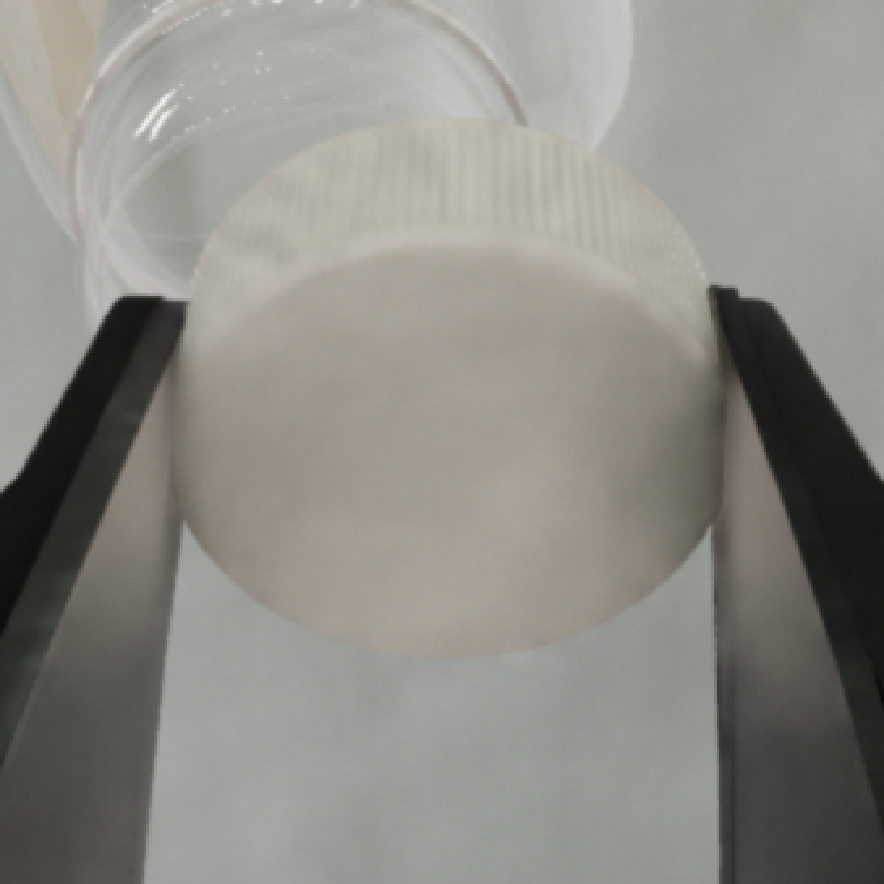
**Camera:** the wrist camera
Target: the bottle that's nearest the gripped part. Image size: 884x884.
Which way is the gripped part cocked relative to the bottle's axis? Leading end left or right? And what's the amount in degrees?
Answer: 7 degrees right
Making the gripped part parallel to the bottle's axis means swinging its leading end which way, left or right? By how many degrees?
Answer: 7 degrees left
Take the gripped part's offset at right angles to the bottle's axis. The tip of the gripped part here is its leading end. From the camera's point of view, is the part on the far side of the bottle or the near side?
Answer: The far side
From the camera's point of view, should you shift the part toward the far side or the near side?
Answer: The near side
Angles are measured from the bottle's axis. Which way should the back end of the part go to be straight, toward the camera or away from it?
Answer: Away from the camera, by 2°.
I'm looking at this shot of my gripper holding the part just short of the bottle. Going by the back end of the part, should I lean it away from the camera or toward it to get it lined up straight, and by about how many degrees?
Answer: Away from the camera, 2°
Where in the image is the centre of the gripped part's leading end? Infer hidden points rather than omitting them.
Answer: [449, 346]
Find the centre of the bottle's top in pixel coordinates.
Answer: [308, 292]
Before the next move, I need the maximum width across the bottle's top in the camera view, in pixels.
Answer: 449
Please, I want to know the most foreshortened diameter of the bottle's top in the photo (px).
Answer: 359
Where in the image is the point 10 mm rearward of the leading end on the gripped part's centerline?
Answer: [448, 424]
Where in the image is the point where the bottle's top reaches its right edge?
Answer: [533, 262]
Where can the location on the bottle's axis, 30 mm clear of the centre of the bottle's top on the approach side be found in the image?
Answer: [329, 545]
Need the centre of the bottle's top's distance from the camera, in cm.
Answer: 13.8 cm
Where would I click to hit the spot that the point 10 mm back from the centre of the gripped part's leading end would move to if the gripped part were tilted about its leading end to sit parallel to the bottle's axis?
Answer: [464, 425]
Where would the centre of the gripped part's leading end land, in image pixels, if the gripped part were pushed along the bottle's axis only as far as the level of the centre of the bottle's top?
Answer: [441, 305]
